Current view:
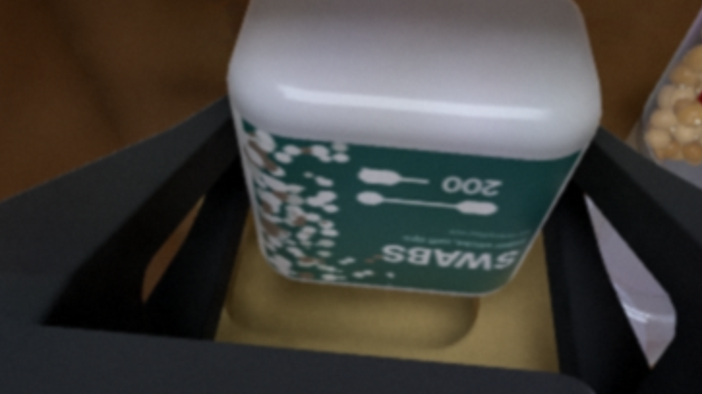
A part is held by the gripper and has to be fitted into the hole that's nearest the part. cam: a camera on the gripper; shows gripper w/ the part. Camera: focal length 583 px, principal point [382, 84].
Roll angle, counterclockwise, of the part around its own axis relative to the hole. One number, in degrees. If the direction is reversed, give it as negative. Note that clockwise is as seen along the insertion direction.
1.0
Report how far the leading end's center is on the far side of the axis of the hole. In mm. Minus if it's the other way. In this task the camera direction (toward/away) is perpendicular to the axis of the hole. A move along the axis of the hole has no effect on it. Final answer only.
7.6
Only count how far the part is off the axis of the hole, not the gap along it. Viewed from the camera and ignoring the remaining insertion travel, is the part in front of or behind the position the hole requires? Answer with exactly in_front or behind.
behind
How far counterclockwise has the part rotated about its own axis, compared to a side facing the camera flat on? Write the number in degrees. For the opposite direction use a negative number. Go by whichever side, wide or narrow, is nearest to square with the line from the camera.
4.8
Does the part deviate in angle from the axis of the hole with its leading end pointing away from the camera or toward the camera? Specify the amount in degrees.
Toward, 0.8 degrees
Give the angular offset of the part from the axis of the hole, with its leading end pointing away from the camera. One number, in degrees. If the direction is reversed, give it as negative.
-0.8
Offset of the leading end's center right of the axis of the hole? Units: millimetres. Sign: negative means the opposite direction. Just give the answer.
9.6
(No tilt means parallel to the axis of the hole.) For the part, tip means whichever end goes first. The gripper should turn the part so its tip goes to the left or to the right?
So the tip goes to the right.
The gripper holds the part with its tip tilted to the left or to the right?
The tip is tilted to the left.
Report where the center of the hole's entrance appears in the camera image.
[353, 258]
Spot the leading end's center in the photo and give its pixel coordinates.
[391, 209]
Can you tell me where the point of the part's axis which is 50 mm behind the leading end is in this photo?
[412, 75]
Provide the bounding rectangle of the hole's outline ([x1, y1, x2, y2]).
[221, 182, 479, 349]
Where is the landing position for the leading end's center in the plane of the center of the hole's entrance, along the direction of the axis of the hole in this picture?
[390, 229]
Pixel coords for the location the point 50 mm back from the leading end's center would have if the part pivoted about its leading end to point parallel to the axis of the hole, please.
[396, 78]
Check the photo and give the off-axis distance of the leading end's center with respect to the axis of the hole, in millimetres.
12.3 mm
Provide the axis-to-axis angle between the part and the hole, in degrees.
3.5 degrees
